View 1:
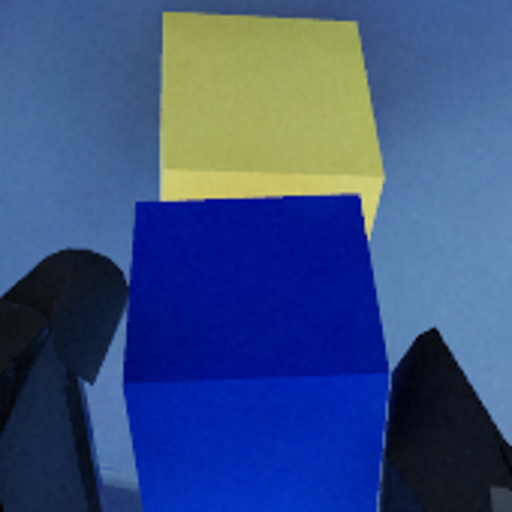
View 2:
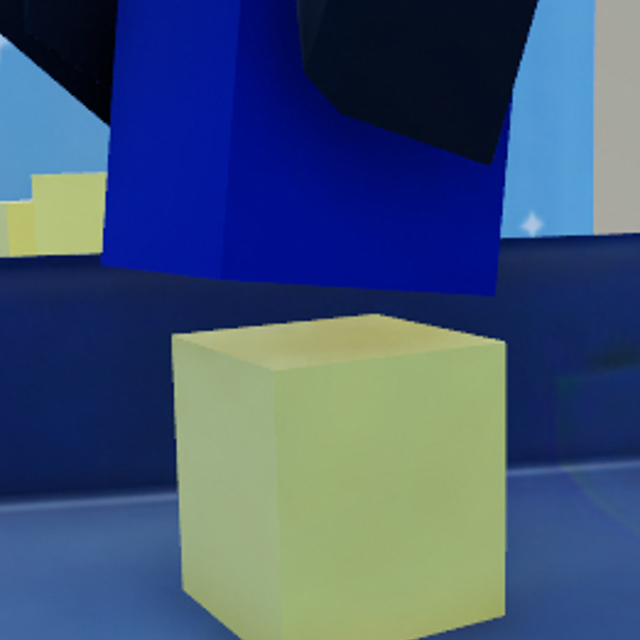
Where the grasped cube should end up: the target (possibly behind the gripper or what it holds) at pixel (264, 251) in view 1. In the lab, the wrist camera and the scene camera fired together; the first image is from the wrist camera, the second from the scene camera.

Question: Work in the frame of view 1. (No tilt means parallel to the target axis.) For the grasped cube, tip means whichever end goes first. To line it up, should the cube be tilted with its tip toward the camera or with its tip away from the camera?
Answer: Tilt it 8° with its tip toward the camera.
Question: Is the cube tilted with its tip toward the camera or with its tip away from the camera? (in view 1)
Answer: It's tilted 8° with its tip away from the camera.
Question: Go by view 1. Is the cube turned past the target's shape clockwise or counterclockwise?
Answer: counterclockwise
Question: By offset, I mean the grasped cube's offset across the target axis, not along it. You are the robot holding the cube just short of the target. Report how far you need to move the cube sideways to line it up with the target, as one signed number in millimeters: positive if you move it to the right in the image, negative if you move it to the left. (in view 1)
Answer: +2.2 mm
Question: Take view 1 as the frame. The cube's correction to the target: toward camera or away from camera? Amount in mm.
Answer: Toward camera, 3.0 mm.
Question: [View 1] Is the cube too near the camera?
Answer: No
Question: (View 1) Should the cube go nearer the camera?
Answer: Yes
